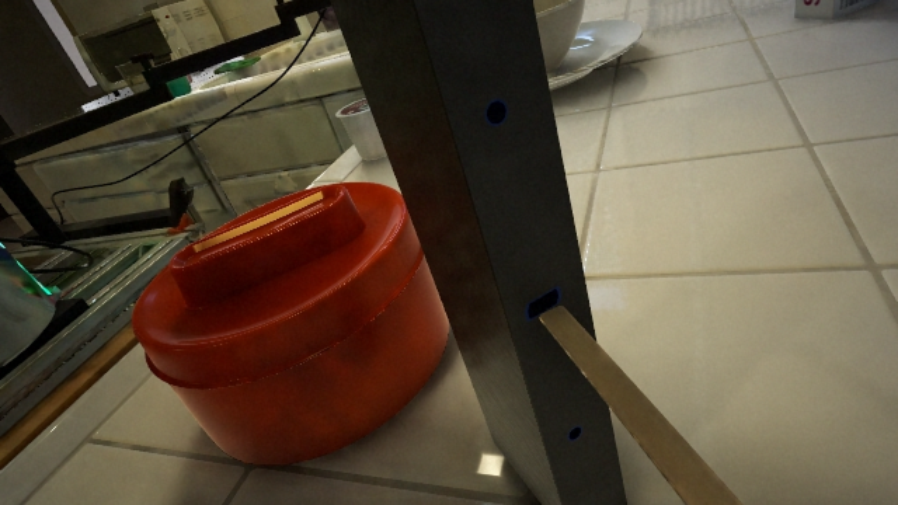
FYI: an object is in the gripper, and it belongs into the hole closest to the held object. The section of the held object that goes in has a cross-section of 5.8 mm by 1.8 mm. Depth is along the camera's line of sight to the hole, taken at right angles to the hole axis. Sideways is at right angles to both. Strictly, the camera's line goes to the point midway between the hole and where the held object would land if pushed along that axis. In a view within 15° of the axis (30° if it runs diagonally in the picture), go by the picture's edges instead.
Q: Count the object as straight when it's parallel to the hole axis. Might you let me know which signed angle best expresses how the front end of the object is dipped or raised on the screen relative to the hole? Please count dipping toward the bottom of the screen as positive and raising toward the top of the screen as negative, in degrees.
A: -10°

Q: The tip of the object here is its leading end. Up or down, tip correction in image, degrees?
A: Down 10°

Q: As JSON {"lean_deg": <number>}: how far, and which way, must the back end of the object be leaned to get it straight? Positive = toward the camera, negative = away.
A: {"lean_deg": -8}

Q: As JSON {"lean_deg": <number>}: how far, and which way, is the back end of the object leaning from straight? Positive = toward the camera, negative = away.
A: {"lean_deg": 8}

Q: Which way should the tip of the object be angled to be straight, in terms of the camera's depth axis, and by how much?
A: Toward the camera, 8°
